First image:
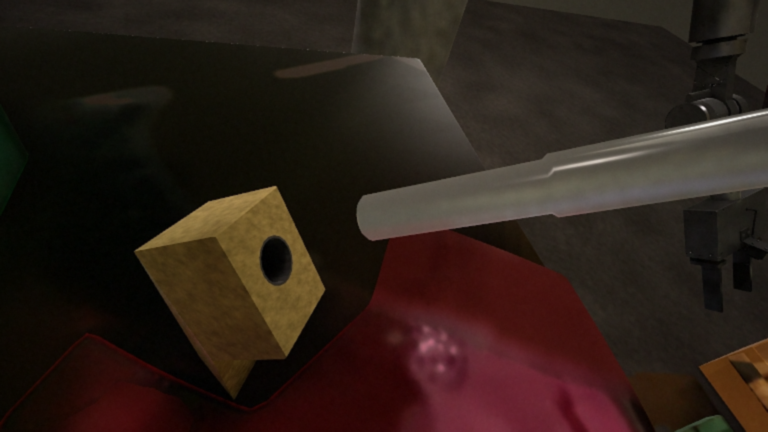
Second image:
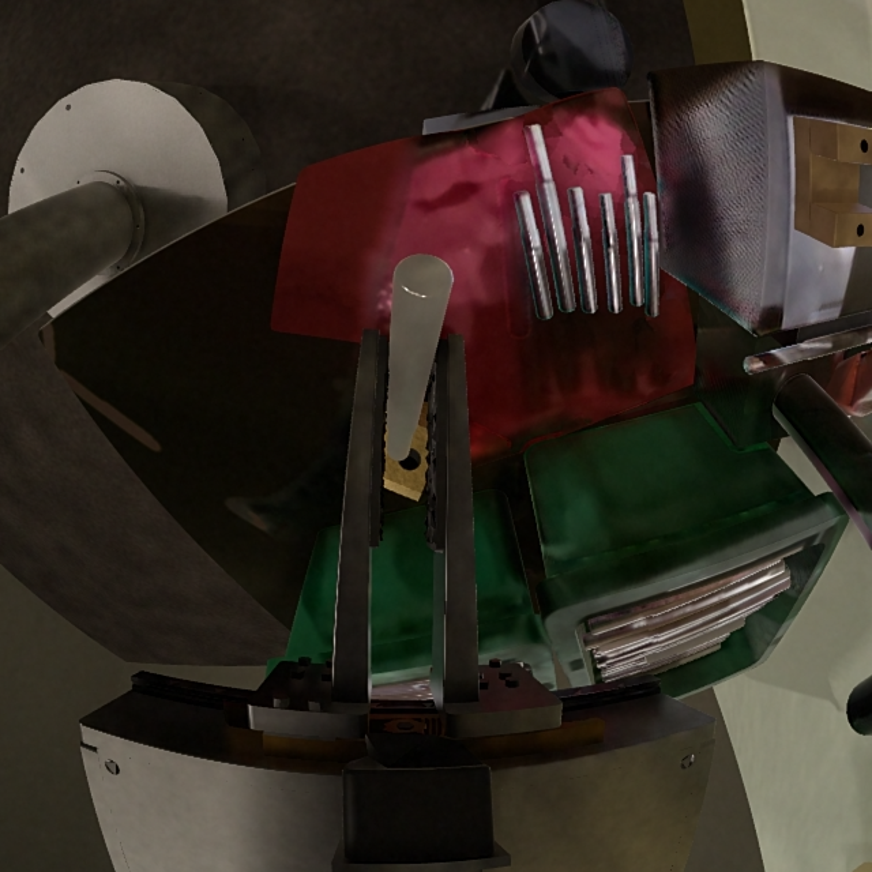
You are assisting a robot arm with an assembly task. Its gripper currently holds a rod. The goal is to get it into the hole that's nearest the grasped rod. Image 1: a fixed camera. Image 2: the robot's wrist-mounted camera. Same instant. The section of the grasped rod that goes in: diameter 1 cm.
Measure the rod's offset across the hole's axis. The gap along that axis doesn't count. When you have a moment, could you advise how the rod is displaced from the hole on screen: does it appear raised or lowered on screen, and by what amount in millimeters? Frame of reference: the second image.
Lowered, 2.0 mm
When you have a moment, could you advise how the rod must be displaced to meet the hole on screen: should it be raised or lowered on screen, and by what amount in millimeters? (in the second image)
Raised, 2.0 mm
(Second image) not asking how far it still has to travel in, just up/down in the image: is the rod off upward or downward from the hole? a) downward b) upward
a
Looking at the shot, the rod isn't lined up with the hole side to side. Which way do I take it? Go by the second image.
Right
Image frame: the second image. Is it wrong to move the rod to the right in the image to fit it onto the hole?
No
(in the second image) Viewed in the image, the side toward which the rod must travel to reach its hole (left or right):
Right
